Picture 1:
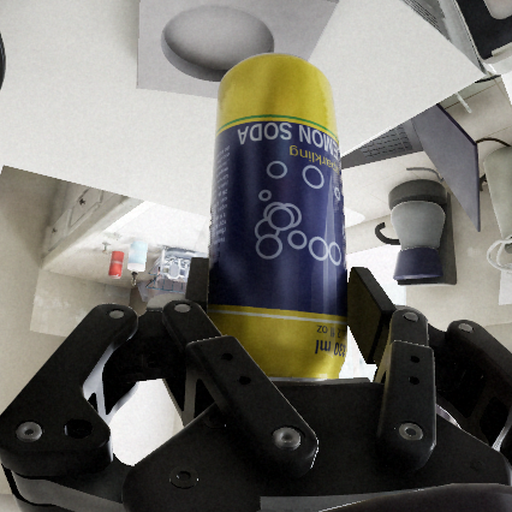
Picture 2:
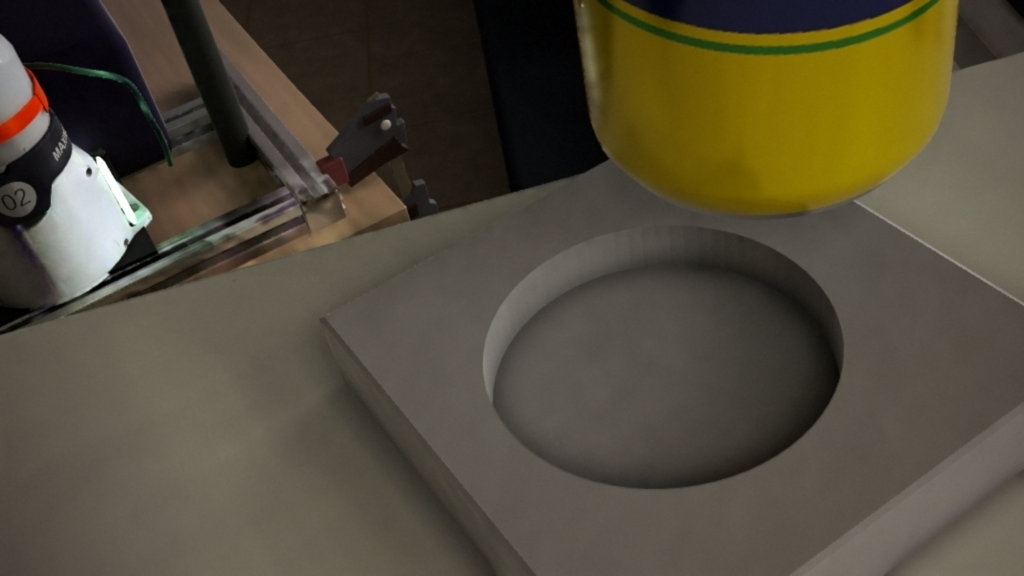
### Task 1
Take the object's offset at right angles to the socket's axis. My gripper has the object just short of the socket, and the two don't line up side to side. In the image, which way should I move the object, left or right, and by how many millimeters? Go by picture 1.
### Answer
Left, 31 mm
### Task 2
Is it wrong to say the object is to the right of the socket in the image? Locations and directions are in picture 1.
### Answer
No
